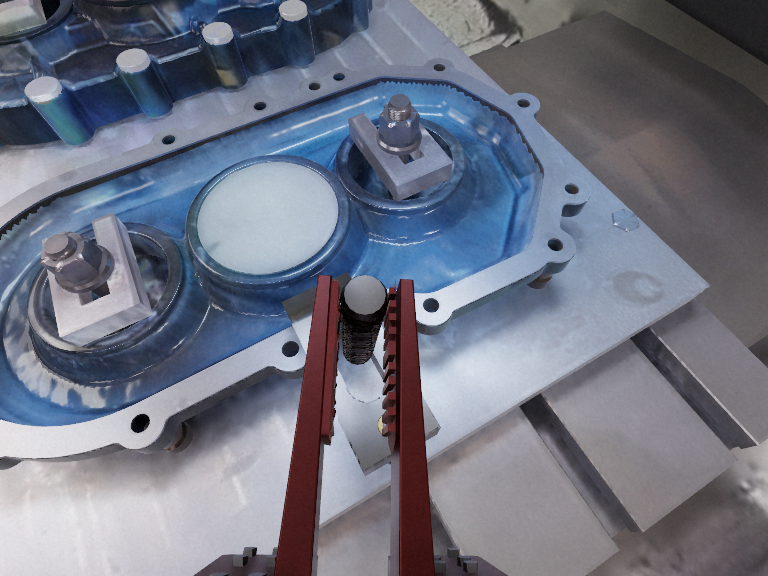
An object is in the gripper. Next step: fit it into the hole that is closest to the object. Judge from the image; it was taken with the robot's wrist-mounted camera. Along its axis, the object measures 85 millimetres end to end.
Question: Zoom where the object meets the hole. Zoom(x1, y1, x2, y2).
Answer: zoom(270, 280, 430, 440)
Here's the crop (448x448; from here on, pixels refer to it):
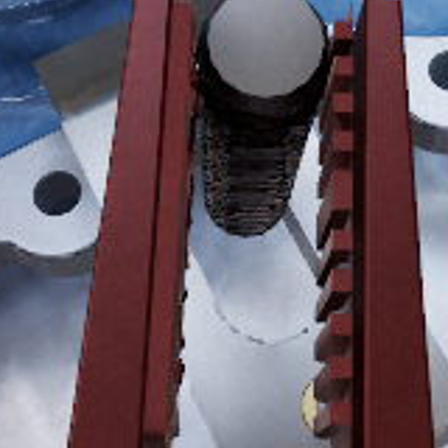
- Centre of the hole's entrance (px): [233, 213]
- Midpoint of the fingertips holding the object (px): [264, 38]
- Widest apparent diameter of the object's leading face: 86 px
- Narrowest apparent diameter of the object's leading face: 83 px
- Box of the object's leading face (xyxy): [203, 153, 288, 236]
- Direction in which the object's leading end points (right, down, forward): [-0.08, 0.33, 0.94]
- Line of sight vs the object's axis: 11 deg
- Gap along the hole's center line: 4.5 mm
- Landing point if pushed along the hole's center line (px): [248, 203]
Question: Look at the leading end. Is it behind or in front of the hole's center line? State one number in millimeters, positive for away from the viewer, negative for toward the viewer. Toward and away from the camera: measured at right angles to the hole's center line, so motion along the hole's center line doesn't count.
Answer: 1.1
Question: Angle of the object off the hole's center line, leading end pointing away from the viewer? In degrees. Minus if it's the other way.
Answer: 10
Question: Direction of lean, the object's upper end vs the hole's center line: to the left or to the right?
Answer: Right
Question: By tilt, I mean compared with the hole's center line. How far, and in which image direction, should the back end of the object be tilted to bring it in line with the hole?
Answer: 3° to the left
